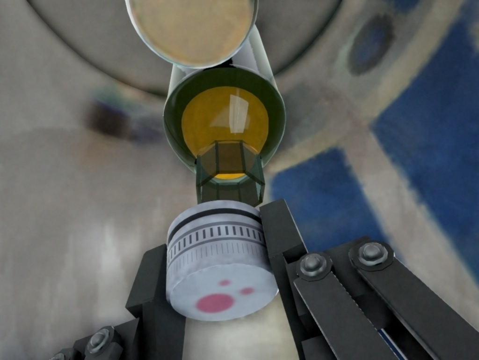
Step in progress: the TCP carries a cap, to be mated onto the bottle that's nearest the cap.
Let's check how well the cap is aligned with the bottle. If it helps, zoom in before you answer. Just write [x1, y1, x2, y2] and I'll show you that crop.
[80, 140, 300, 360]
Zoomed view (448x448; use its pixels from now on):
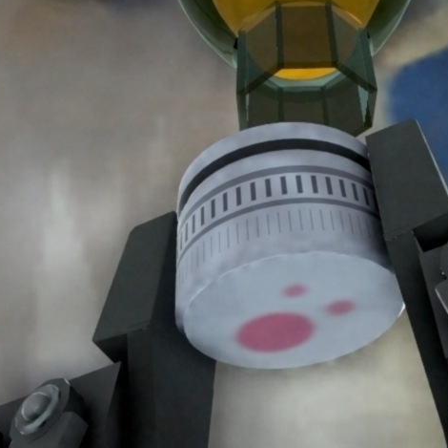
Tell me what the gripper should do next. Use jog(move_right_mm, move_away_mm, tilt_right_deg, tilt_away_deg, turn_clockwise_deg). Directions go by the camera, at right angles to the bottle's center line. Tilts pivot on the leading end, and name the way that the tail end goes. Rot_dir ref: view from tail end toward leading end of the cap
jog(4.3, 0.2, -4, 5, 0)
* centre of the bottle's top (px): (307, 111)
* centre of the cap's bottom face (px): (282, 195)
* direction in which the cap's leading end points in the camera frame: [-0.14, -0.65, 0.75]
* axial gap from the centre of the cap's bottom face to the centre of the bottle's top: 15.7 mm
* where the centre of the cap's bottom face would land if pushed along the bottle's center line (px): (280, 111)
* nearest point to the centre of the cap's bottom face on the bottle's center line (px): (312, 194)
